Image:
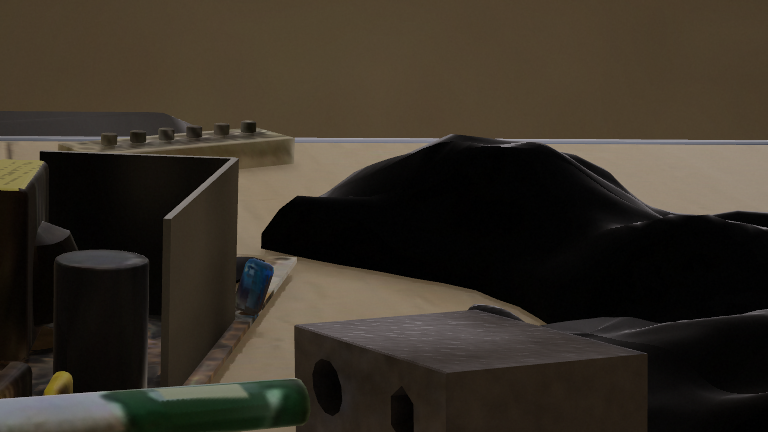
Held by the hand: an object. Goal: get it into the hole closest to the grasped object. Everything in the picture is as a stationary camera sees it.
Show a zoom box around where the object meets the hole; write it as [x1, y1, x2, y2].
[80, 132, 380, 432]
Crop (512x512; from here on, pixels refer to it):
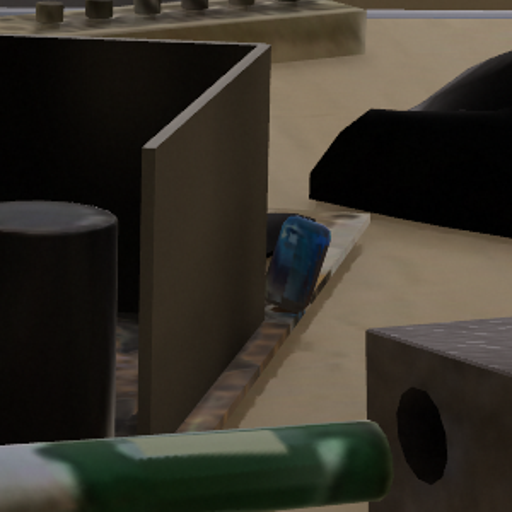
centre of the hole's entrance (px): [421, 435]
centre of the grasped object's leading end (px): [374, 459]
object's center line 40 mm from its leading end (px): [44, 488]
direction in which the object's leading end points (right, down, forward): [0.88, -0.04, 0.47]
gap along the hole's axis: 0.59 cm
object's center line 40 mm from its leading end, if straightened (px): [40, 492]
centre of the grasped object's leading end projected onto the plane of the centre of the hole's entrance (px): [421, 455]
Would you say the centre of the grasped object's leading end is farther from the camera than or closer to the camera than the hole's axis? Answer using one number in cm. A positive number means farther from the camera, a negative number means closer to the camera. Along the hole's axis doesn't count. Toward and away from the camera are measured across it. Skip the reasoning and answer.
+0.05
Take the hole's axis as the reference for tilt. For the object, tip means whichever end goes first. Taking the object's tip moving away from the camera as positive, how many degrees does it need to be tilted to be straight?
-2°
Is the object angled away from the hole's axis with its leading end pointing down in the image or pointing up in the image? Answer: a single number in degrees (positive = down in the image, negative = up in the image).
+1
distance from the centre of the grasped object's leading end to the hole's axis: 0.23 cm
